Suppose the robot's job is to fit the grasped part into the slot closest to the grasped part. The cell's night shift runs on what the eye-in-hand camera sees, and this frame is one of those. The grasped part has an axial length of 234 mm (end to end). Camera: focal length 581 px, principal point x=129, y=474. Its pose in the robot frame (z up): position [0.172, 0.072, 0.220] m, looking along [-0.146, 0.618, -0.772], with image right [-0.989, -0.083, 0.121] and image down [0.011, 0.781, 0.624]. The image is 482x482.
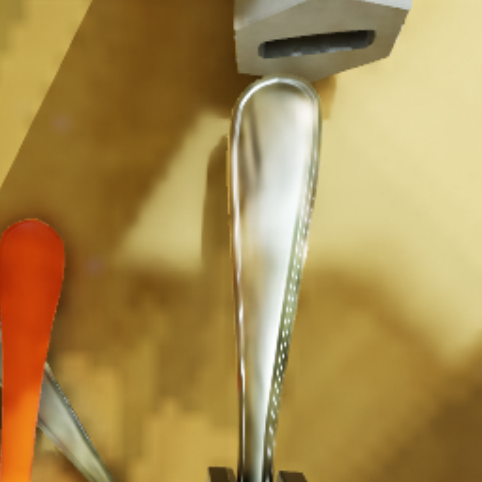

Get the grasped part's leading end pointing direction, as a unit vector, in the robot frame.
[0.01, -0.90, -0.44]

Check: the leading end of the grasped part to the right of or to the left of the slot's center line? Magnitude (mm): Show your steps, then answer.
Leading end at x=278, y=77, slot at x=315, y=44
Gap along the axis ≈ 3.2 mm
Pushed straight in, it lands at x=278, y=63
Its miss has a component of 36.3 px to the left
Scale that way ≈ 4.42 px/mm
Offset = 36.3 / 4.42 = 8.2 mm
Final answer: 8.2 mm left

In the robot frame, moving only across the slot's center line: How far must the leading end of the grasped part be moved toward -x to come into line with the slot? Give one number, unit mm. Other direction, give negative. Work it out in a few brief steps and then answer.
Move to the right ≈ 8.2 mm, along [-0.92, -0.19, 0.33]
Move away from the viewer ≈ -7.0 mm, along [-0.39, 0.40, -0.83]
x: 8.2 × -0.92 + -7.0 × -0.39 = -4.8 mm
Final answer: 4.8

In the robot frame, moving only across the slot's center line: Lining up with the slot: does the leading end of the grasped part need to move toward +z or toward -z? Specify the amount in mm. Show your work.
Move to the right ≈ 8.2 mm, along [-0.92, -0.19, 0.33]
Move away from the viewer ≈ -7.0 mm, along [-0.39, 0.40, -0.83]
z: 8.2 × 0.33 + -7.0 × -0.83 = 8.5 mm
Final answer: 8.5 mm +z

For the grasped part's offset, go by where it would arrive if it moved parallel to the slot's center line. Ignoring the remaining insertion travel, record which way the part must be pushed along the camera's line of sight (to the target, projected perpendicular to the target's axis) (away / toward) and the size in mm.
Toward, 7.0 mm

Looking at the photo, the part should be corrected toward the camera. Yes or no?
Yes
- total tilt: 1°
